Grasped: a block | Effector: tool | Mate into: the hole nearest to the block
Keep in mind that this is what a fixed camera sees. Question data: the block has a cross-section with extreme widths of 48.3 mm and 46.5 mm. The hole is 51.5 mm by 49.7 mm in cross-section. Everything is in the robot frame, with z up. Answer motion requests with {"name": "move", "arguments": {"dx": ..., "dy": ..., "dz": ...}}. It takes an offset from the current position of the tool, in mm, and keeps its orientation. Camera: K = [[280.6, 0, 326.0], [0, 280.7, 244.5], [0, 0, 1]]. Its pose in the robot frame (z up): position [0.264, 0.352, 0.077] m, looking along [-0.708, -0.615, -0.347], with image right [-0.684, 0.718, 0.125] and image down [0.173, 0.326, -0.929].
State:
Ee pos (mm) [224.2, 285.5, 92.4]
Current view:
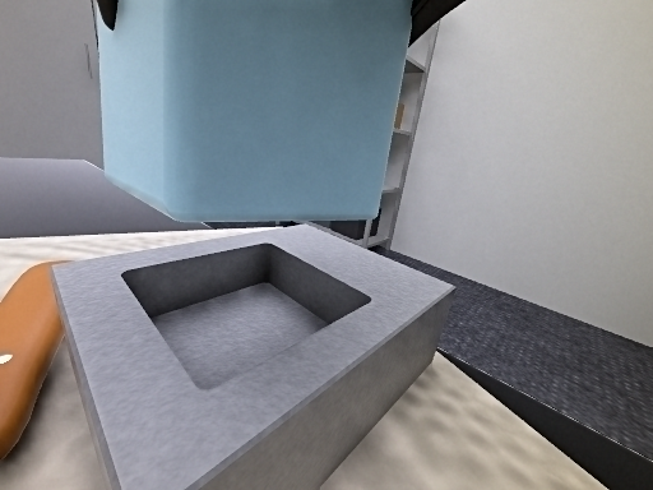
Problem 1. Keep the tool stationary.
{"name": "move", "arguments": {"dx": 0.0, "dy": 0.0, "dz": 0.0}}
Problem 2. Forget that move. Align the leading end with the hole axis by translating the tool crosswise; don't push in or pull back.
{"name": "move", "arguments": {"dx": -3.2, "dy": -0.9, "dz": 0.0}}
